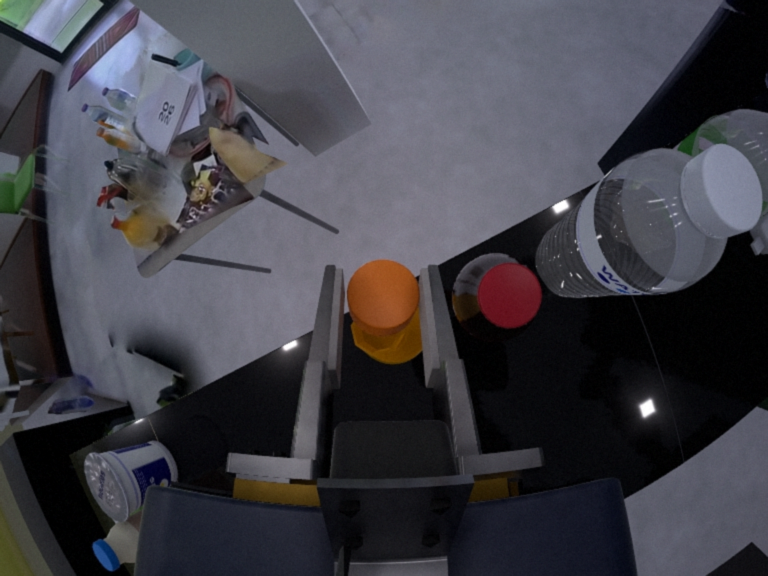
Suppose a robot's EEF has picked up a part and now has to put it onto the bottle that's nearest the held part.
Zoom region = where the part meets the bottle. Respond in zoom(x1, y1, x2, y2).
zoom(310, 210, 470, 370)
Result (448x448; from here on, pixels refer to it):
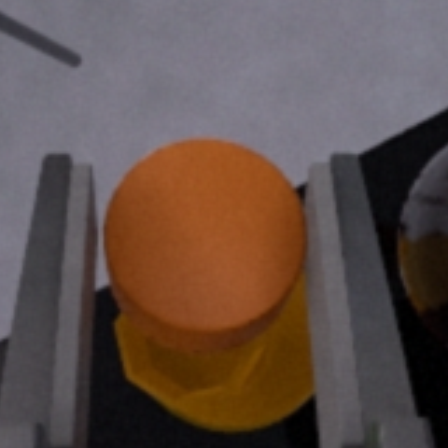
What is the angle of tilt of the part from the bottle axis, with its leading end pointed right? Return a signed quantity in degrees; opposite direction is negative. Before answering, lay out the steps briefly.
Leading end at [201, 261]
10 mm back along its center line: [204, 245]
If it were straight, that would be at [187, 261]
The difference has a component of 16.0 px right
At about 6.01 px/mm, that's 16.0 / 6.01 = 2.7 mm
Its tail end leans asin(2.7 / 10) = 16° that way, so its leading end points left
So: -16
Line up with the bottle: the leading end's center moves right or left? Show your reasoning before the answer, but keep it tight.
Leading end at [201, 261], bottle at [183, 337]
Gap along the axis ≈ 11.3 mm
Pushed straight on, it lands at [216, 261]
Its miss has a component of 33.0 px right
Scale that way ≈ 5.32 px/mm
Offset = 33.0 / 5.32 = 6.2 mm
So: left
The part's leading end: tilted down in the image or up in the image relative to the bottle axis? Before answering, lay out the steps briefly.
Leading end at [201, 261]
10 mm back along its center line: [204, 245]
If it were straight, that would be at [187, 261]
The difference has a component of 16.2 px up in the image
At about 6.2 px/mm, that's 16.2 / 6.2 = 2.6 mm
Its tail end leans asin(2.6 / 10) = 15° that way, so its leading end points down in the image
So: down
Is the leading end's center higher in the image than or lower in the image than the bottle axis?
higher
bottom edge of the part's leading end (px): [202, 354]
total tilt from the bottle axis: 22 degrees
